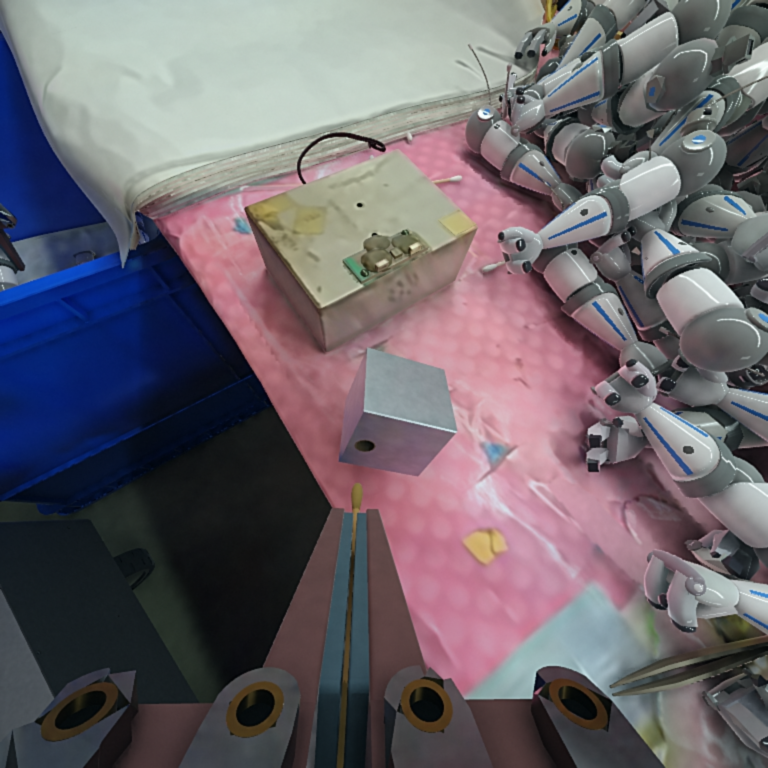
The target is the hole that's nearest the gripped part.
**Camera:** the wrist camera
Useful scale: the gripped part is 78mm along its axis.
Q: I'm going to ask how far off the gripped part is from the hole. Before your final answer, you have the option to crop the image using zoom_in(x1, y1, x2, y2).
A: zoom_in(290, 410, 460, 580)
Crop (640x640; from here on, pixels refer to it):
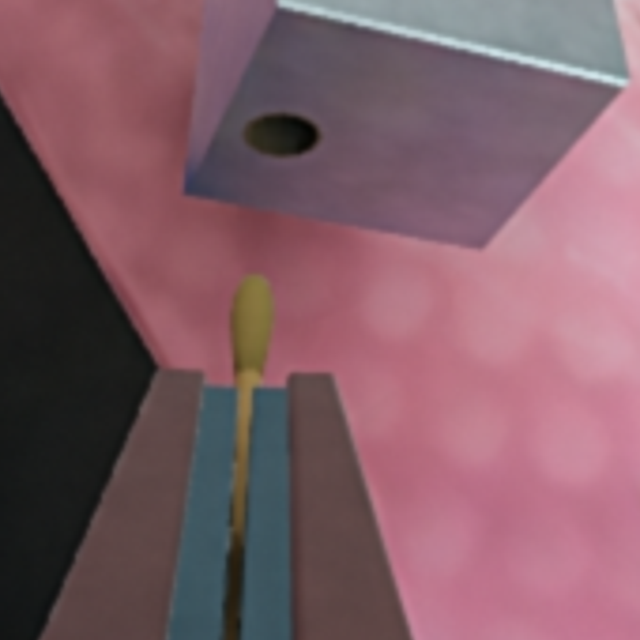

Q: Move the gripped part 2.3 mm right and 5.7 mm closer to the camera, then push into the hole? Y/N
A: No. Swing the gripped part's tail end 16 degrees farther from the camera, pivoting on its leading end. Then make that move, and guide it straight in.

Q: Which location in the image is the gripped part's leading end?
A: x=254, y=279

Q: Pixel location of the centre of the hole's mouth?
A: x=282, y=135

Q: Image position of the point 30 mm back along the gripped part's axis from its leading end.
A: x=238, y=530

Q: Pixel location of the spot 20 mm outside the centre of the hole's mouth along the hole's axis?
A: x=275, y=291

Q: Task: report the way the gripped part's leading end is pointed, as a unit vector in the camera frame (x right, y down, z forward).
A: [-0.02, -0.48, 0.88]

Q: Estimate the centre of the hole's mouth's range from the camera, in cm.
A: 14.4 cm

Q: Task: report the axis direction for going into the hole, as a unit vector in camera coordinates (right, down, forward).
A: [0.00, -0.70, 0.71]

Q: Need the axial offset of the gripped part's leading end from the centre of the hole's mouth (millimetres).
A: 15.7 mm

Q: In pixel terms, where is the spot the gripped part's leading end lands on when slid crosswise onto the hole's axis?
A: x=277, y=254

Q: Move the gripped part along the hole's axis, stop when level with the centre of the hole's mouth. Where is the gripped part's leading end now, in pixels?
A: x=262, y=161
